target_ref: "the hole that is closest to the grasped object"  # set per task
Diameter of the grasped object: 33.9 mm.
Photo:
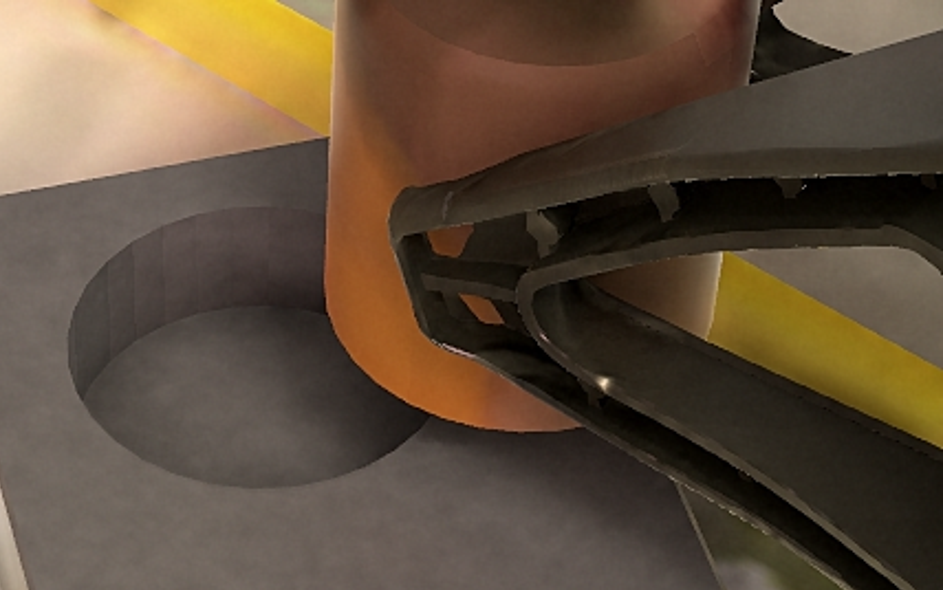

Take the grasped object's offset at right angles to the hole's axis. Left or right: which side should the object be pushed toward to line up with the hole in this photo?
left
